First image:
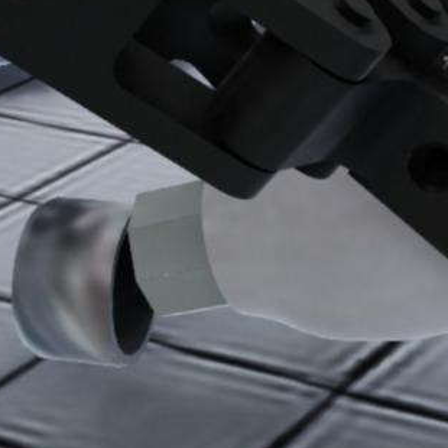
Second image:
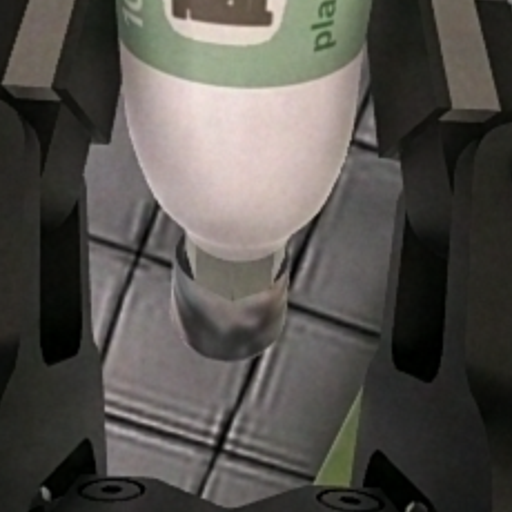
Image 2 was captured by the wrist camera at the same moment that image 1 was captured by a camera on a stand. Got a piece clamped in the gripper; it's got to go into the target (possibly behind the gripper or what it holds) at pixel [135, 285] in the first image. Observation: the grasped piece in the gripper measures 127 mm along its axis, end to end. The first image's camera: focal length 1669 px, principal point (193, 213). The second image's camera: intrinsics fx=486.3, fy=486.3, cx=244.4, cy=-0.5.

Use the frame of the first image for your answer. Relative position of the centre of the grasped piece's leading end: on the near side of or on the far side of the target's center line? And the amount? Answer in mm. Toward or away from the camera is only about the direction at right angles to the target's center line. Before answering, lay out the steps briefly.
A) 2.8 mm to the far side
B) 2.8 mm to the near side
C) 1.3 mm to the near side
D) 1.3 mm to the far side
The first image: leading end at (156, 255), target at (135, 285)
The second image: leading end at (235, 253), target at (232, 251)
Let g be the gap along the axis, d the offset away from the first image's camera, and s the offset downward in the first image
s ≈ -4.9 mm
In the first image it looks 2.7 mm out along the axis: 0.95 g + 0.3 d = 2.7
In the second image it looks 0.5 mm across the axis (right is positive): -0.91 d + 0.42 s = 0.5
Solving: g = 3.7 mm, d = -2.8 mm
Final answer: B

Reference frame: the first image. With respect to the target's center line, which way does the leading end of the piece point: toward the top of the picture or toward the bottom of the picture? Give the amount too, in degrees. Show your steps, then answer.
Leading end at (156, 255)
30 mm back along its center line: (344, 217)
If it were straight, that would be at (351, 273)
The difference has a component of 54.6 px toward the top of the picture
At about 6.87 px/mm, that's 54.6 / 6.87 = 7.9 mm
Its back end leans asin(7.9 / 30) = 15° that way, so its leading end points toward the bottom of the picture
Final answer: 15° down

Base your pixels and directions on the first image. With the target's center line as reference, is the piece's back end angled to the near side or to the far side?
Near side
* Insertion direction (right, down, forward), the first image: [-0.96, -0.08, 0.27]
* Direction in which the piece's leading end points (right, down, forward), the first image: [-0.91, 0.19, 0.36]
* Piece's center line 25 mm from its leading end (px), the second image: (239, 158)
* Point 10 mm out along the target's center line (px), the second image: (235, 209)
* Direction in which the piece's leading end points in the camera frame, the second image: [-0.04, 0.91, 0.42]
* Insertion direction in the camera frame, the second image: [-0.06, 0.99, 0.14]
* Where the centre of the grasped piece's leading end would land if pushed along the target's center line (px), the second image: (234, 270)
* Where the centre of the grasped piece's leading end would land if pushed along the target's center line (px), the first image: (133, 253)
